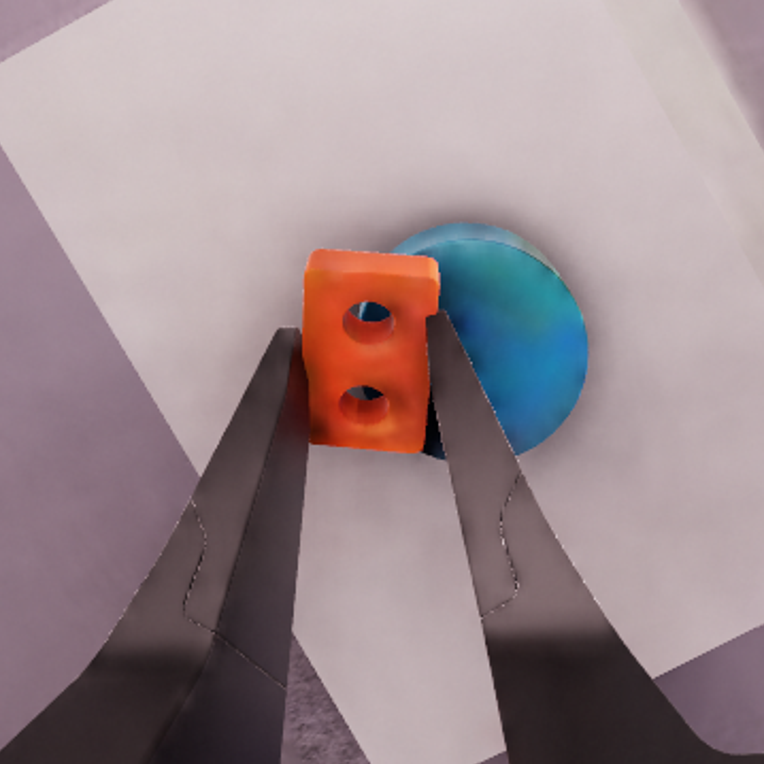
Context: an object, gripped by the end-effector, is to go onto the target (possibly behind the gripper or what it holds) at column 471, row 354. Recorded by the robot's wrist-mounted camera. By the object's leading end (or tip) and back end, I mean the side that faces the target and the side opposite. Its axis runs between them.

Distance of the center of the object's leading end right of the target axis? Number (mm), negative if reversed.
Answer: -21.9
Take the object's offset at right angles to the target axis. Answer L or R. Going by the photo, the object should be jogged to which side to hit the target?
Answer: R
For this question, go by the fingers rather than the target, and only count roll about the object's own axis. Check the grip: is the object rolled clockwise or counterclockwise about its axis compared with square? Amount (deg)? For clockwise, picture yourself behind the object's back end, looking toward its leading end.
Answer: 12.7° clockwise
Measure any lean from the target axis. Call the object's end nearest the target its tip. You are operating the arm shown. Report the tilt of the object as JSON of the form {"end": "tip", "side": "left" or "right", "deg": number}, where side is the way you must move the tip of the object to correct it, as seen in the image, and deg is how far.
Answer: {"end": "tip", "side": "left", "deg": 2.5}
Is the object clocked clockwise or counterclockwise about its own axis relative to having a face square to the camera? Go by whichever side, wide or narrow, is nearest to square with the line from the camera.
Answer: Counterclockwise
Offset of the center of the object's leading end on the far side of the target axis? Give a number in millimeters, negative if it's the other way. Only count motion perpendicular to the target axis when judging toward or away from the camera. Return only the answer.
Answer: -8.9
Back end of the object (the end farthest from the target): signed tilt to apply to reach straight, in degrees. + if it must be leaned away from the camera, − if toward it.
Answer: -14.7°
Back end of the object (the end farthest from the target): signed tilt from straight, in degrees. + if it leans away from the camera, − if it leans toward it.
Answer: 14.7°
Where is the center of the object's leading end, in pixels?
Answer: [368, 341]
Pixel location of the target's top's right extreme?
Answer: [590, 348]
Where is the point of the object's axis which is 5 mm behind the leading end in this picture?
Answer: [366, 358]
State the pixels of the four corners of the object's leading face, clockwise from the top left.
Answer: [308, 246], [439, 256], [422, 428], [304, 417]
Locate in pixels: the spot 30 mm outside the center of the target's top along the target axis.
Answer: [489, 435]
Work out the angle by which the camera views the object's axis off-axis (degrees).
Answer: 40.4
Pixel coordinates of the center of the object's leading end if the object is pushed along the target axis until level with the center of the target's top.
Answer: [370, 321]
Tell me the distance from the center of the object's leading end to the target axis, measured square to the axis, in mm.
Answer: 23.6
